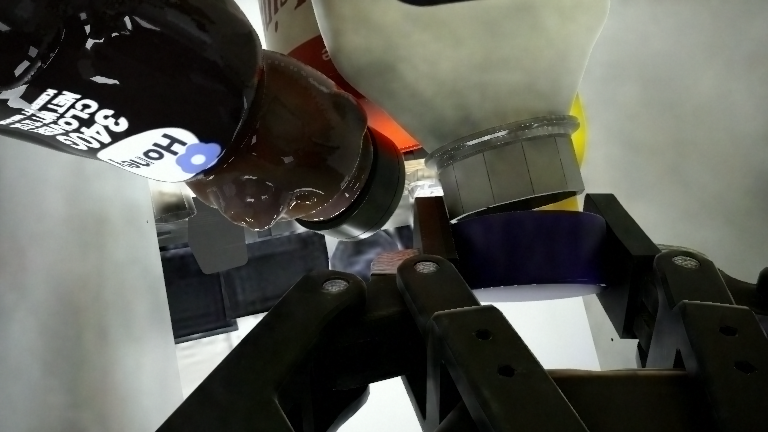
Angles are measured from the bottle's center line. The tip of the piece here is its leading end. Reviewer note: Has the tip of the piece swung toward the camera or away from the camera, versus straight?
The tip has swung 8° away from the camera.
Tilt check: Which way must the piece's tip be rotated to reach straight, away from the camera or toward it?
The tip must be rotated 8° toward the camera.
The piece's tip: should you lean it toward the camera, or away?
toward
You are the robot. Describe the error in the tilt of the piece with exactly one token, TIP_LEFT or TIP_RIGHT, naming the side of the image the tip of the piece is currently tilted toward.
TIP_RIGHT
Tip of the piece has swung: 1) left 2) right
2
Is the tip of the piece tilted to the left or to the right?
The tip is tilted to the right.
